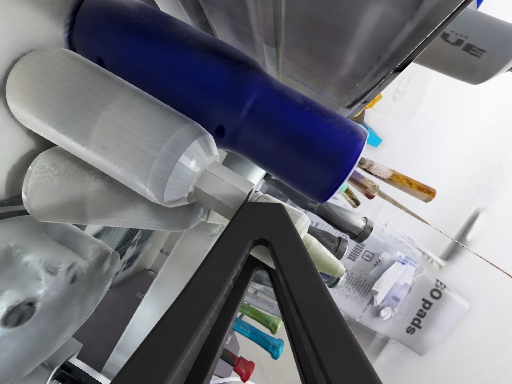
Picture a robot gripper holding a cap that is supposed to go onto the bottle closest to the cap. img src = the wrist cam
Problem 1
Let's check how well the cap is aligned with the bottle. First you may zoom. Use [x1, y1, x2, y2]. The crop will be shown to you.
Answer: [200, 150, 380, 330]
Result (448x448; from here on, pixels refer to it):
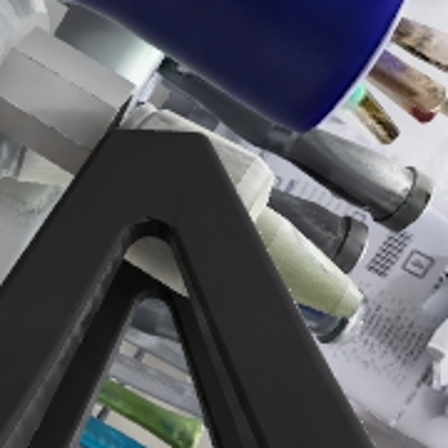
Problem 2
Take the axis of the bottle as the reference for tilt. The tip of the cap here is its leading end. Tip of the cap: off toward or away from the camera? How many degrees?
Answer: Away, 14.6°
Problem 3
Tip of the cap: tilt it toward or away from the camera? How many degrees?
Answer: Toward, 14.6°
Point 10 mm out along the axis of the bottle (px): (164, 164)
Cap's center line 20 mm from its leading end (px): (233, 230)
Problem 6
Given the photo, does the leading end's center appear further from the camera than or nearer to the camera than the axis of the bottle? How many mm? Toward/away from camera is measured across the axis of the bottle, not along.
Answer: Hard to tell from this view: probably between 5.0 mm nearer and 13.0 mm further. A closer look or another angle would help.
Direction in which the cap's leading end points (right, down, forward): [-0.85, -0.43, 0.31]
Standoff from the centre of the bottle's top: 4.1 mm
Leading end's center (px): (119, 167)
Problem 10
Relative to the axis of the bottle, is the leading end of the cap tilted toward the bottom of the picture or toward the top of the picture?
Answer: Down
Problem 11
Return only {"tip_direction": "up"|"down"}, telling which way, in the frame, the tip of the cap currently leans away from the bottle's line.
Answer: {"tip_direction": "down"}
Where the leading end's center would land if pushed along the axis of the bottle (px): (97, 153)
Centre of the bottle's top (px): (110, 132)
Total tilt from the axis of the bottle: 14.7°
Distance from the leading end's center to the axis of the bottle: 4.0 mm
